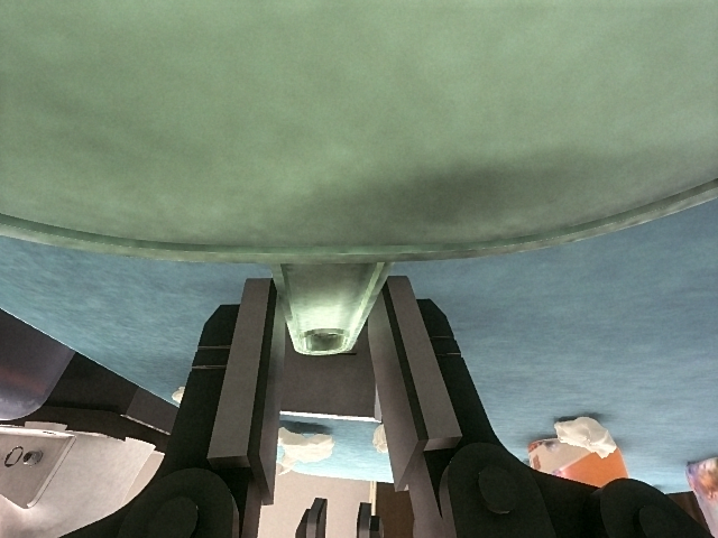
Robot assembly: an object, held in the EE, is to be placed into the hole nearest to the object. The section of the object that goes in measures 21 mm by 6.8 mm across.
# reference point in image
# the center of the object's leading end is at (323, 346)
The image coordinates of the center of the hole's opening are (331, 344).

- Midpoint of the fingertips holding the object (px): (329, 327)
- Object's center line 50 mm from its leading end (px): (327, 300)
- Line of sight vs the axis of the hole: 16 degrees
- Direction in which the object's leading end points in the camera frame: [-0.12, 0.43, 0.90]
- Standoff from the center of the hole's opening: 13 mm
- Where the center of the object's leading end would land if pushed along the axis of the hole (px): (329, 352)
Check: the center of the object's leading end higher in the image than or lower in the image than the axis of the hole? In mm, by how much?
Lower, 3 mm
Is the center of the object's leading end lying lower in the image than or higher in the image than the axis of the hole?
Lower
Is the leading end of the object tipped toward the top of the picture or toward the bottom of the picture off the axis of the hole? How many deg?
Down, 1 degree
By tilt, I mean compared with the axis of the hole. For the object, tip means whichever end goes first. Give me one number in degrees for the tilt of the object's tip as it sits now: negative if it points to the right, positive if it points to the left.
+12°
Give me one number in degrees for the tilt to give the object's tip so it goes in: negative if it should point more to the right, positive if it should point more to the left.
-12°
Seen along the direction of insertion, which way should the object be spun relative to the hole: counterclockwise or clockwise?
It should be spun clockwise.
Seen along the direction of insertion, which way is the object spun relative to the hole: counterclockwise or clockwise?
It's spun counterclockwise.
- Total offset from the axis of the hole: 4 mm
